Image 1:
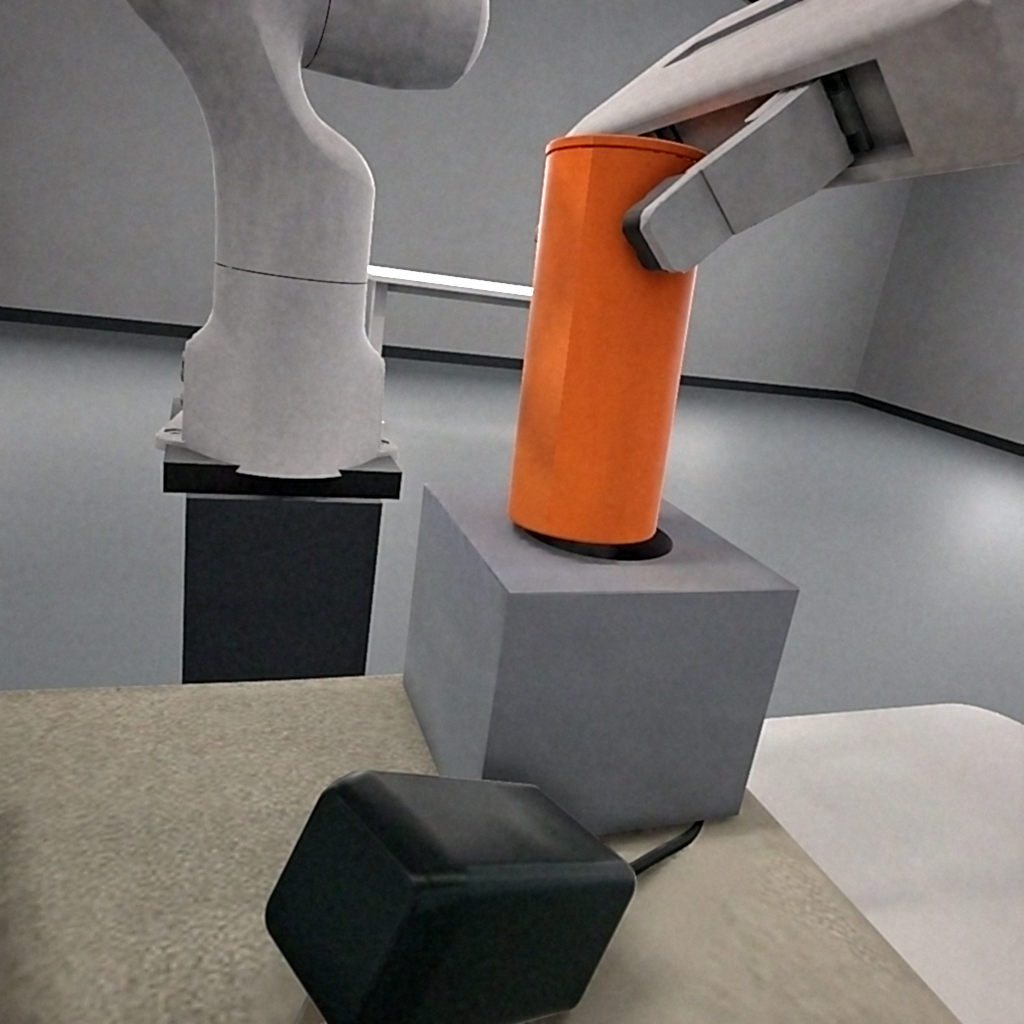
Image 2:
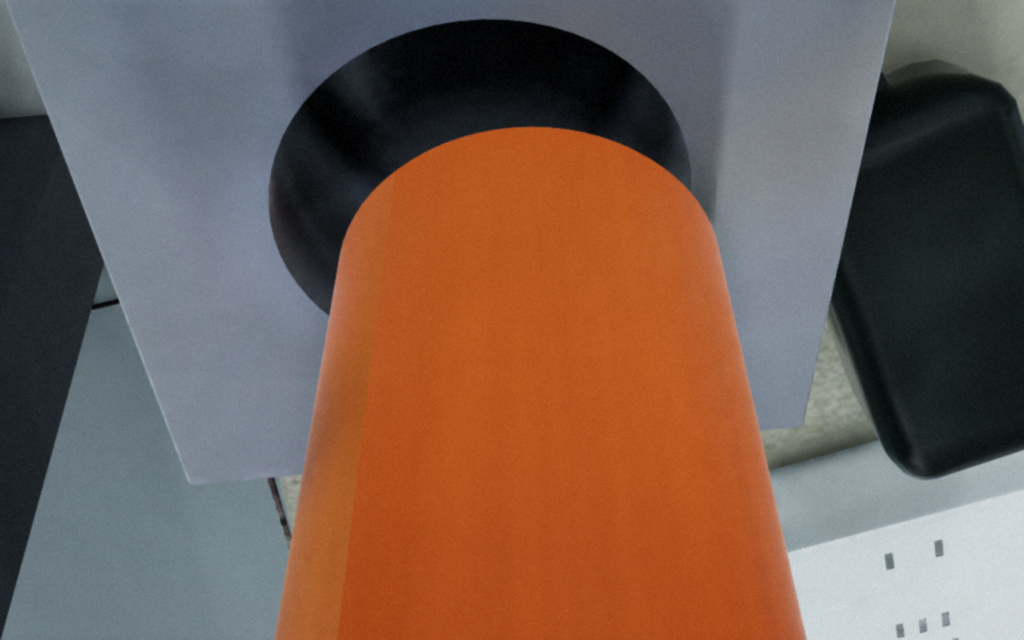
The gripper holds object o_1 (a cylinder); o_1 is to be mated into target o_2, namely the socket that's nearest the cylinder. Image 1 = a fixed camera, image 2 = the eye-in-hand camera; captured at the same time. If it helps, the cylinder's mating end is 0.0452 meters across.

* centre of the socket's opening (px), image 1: (595, 531)
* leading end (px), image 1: (580, 522)
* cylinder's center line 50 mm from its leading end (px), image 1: (602, 357)
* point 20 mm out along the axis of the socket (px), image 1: (606, 470)
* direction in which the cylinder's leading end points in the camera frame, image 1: [-0.11, 0.97, 0.23]
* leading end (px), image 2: (529, 283)
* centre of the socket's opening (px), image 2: (482, 210)
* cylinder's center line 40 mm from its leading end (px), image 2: (536, 567)
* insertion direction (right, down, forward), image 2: [-0.10, -0.67, 0.73]
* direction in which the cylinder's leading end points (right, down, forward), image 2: [-0.01, -0.68, 0.73]
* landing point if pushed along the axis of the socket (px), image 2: (525, 259)
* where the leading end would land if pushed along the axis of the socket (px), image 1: (578, 536)
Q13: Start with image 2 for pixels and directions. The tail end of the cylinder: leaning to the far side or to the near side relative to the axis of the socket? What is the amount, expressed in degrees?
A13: 0 degrees
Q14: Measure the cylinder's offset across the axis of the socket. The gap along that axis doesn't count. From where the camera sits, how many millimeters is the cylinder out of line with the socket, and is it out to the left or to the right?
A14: 4.1 mm, to the right
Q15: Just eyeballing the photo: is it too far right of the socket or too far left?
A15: It's too far right.
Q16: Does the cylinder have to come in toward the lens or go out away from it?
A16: in
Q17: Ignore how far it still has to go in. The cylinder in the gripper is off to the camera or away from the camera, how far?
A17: Away from the camera, 8.4 mm.
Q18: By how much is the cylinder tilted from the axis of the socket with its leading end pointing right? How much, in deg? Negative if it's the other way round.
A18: 5
